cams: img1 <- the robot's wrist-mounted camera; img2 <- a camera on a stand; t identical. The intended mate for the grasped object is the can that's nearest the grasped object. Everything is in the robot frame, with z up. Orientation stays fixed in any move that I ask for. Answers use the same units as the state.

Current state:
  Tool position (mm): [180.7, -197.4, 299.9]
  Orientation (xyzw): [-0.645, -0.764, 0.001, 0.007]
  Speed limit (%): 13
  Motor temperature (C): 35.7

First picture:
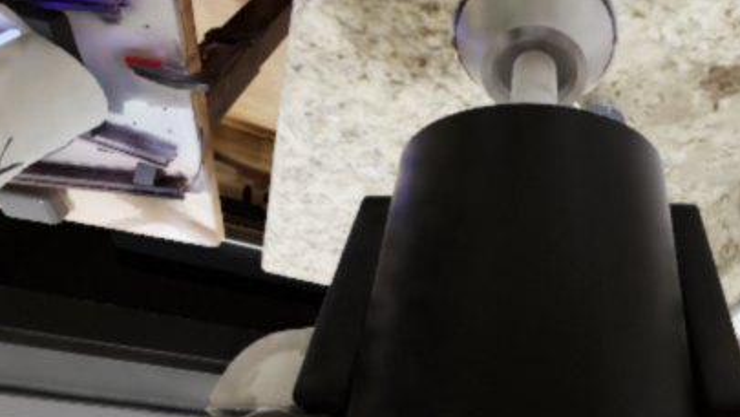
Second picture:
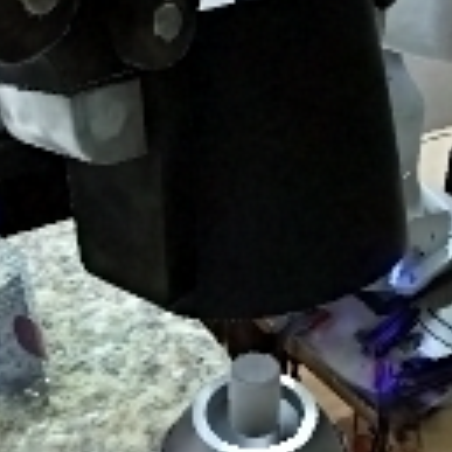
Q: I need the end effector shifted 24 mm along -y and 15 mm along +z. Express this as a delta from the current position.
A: [0.0, -24.0, 15.0]
